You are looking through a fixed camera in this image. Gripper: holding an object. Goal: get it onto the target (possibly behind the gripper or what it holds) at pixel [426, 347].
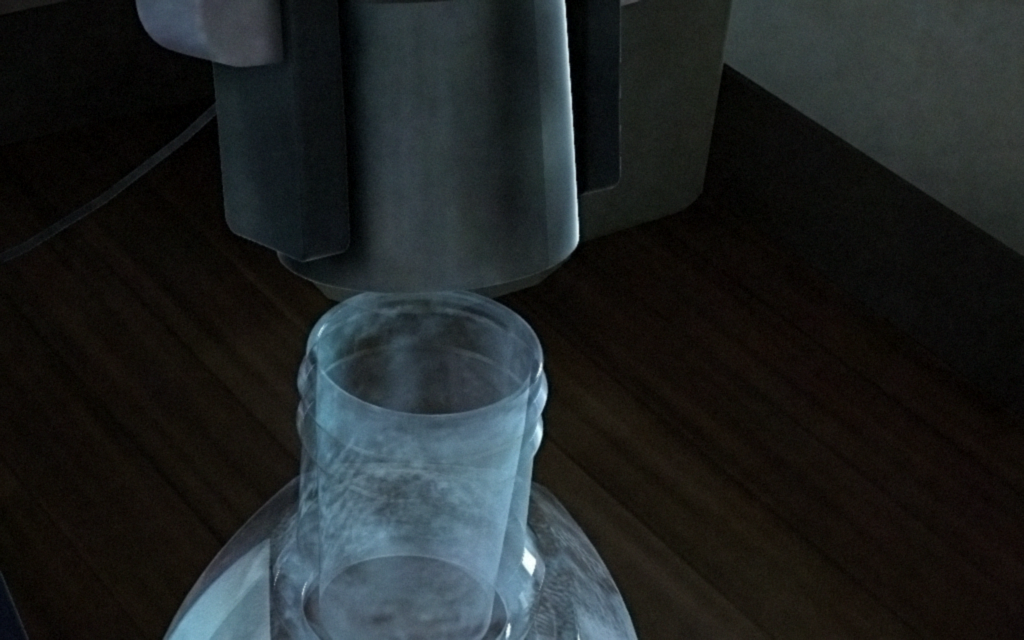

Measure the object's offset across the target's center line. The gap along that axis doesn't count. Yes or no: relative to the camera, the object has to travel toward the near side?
Yes
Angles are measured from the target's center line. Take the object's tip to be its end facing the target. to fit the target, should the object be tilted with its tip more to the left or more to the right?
left
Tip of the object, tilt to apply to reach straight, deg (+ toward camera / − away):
-15°
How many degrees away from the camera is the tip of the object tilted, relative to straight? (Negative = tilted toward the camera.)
-15°
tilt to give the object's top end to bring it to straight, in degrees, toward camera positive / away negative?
+15°
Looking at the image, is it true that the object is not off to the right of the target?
Yes
